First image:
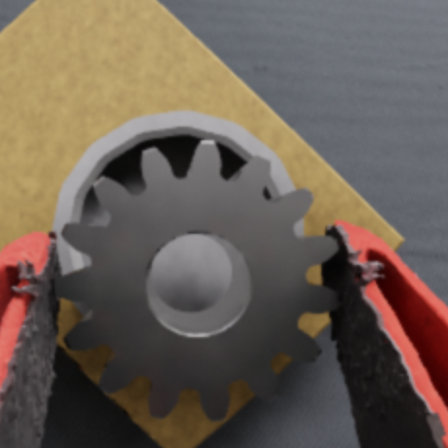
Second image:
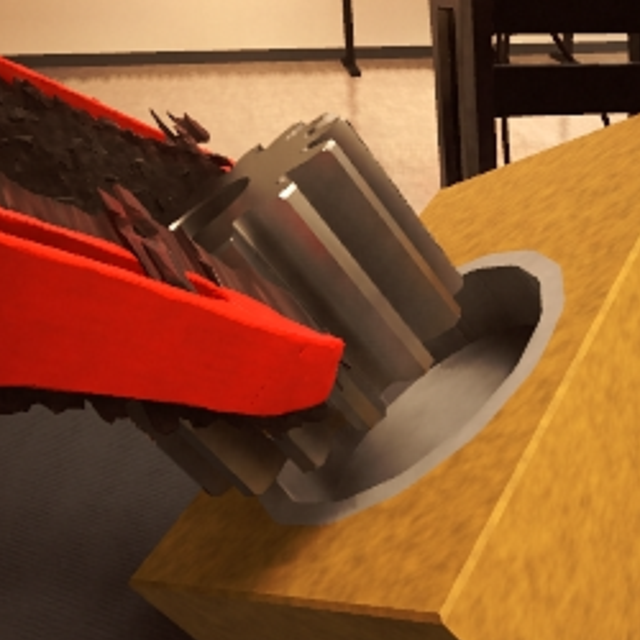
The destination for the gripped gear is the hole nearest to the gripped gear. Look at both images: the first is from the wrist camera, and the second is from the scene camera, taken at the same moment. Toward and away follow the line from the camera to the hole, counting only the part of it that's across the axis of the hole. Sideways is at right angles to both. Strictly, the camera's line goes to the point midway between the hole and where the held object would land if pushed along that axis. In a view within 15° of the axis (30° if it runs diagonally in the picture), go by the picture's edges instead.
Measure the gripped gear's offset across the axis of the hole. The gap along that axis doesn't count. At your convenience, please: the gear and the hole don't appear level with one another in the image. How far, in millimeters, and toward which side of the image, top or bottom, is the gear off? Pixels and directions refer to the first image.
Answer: Toward the bottom, 6.8 mm
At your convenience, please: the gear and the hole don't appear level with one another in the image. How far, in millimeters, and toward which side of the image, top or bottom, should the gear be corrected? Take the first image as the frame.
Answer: Toward the top, 6.8 mm
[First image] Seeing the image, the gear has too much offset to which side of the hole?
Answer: The right
